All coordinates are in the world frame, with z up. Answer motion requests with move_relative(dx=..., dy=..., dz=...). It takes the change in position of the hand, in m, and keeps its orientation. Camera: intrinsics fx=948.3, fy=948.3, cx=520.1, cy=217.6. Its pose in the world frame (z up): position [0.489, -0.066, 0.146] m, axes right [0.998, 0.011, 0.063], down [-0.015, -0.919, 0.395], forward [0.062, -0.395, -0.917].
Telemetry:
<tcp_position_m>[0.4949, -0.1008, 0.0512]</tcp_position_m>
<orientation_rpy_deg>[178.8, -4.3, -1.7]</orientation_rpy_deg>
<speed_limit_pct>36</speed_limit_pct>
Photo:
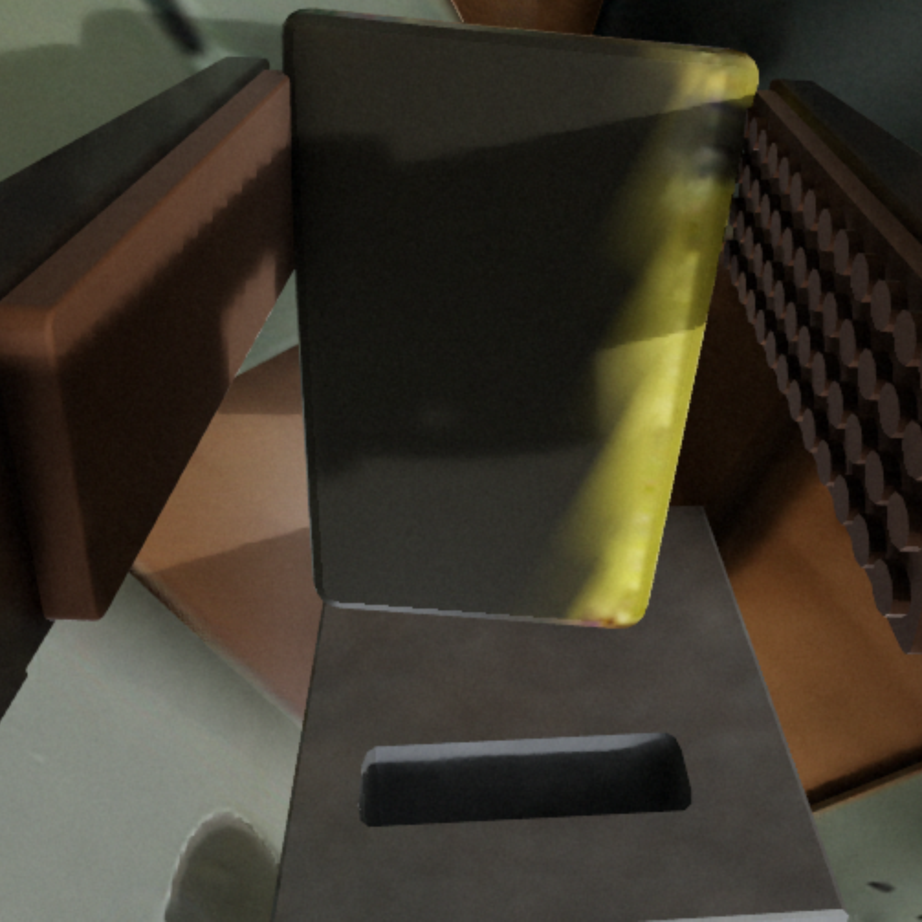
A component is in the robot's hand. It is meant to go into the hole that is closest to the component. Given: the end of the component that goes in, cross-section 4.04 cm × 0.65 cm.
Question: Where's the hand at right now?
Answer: [0.4949, -0.1008, 0.0512]

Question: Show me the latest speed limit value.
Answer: 36%
